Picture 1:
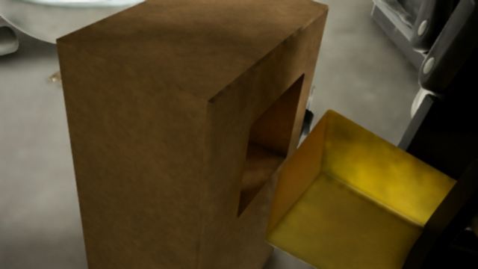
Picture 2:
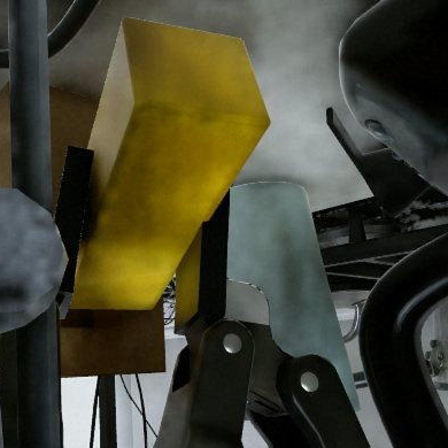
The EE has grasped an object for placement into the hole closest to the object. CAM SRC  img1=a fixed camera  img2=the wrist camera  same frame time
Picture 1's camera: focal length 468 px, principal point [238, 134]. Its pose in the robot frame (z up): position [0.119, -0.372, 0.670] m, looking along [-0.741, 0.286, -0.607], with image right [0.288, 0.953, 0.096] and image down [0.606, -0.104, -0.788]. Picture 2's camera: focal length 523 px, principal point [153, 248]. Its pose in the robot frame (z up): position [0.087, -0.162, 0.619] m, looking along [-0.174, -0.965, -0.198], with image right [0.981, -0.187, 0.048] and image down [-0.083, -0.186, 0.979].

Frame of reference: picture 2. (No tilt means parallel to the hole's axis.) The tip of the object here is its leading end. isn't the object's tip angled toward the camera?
no
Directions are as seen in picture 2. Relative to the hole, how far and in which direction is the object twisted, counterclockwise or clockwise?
It's twisted 4° clockwise.
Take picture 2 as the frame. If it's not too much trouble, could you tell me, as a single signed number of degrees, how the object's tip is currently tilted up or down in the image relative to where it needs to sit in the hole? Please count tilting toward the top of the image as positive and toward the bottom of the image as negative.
-25°
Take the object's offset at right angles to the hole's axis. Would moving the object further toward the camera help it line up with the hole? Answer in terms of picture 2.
Yes
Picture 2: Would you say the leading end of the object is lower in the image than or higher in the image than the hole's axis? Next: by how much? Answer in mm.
0.6 mm higher
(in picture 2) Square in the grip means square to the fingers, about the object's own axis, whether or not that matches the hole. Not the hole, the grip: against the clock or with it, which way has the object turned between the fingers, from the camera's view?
against
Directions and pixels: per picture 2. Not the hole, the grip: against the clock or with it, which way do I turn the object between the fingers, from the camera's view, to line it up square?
with
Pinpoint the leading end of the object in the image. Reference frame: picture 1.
[296, 172]
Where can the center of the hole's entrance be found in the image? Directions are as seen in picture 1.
[271, 144]
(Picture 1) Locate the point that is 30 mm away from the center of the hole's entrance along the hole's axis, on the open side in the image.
[381, 190]
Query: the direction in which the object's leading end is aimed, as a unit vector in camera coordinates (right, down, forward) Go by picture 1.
[-0.87, -0.48, -0.11]
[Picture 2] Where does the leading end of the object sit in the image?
[107, 273]
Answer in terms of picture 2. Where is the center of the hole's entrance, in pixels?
[82, 282]
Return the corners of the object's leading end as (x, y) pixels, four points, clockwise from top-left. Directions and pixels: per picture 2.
[62, 236], [143, 241], [153, 311], [65, 310]
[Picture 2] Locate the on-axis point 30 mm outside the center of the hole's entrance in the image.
[131, 268]
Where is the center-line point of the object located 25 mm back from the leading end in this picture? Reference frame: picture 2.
[125, 229]
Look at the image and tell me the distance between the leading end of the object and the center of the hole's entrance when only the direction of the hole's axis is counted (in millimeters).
9.4
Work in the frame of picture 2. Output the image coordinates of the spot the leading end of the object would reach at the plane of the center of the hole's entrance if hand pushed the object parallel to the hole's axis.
[92, 277]
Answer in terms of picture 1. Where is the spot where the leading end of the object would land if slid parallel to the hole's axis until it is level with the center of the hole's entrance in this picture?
[263, 157]
